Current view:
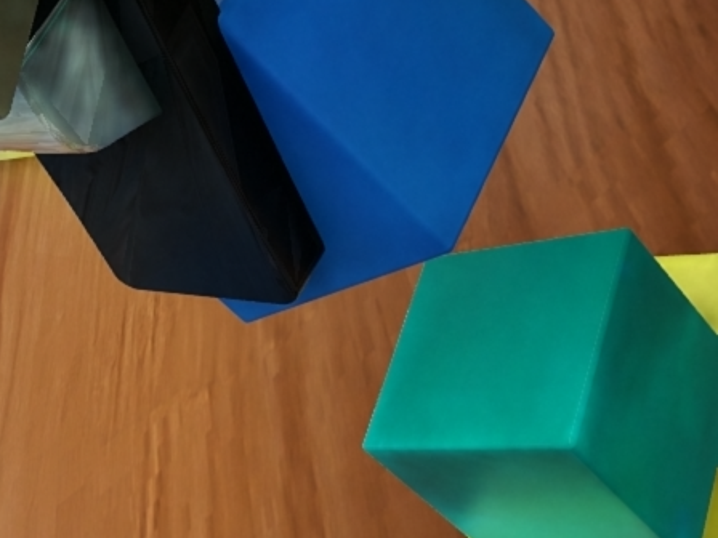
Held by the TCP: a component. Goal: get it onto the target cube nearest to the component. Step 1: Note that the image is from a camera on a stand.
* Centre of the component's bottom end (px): x=394, y=187
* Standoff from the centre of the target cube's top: 31.4 mm
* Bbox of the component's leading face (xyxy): [245, 32, 559, 327]
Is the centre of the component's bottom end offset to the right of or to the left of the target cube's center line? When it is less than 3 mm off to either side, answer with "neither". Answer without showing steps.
Right
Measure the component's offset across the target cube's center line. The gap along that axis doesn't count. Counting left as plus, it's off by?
-4.2 mm
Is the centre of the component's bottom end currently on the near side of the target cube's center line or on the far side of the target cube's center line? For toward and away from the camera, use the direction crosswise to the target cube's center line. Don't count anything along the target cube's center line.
Near side
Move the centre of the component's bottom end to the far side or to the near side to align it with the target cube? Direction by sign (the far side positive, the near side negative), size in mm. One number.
8.2
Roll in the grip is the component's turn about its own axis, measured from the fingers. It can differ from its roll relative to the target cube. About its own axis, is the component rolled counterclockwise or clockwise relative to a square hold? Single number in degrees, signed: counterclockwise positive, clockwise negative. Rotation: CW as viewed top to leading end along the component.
1
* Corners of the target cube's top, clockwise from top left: x=423, y=254, x=632, y=222, x=572, y=448, x=357, y=449
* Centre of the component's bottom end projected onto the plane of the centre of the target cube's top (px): x=552, y=352
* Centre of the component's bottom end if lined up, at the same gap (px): x=333, y=184
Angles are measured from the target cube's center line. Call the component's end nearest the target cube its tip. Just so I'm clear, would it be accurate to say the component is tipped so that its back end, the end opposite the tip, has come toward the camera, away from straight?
No
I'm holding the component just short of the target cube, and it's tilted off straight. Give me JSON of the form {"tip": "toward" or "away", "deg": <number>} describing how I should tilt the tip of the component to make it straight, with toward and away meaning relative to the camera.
{"tip": "away", "deg": 14}
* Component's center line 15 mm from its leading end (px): x=290, y=85
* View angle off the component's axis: 68°
